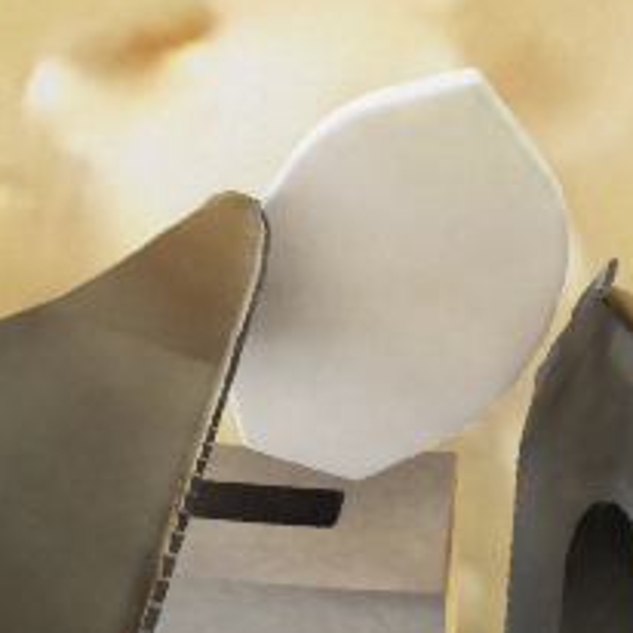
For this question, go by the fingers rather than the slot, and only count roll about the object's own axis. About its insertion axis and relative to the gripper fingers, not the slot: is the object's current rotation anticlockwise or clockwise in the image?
clockwise
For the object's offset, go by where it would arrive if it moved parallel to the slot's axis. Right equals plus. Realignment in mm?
-9.9 mm
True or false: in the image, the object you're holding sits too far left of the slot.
False
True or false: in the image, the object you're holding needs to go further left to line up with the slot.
True
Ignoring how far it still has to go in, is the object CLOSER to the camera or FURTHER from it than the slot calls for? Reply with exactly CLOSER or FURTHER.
CLOSER
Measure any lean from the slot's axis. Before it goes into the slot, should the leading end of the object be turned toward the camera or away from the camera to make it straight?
toward
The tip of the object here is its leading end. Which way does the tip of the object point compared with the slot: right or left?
Left
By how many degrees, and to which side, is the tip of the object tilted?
22° to the left
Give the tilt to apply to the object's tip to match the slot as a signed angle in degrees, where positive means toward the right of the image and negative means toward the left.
+22°
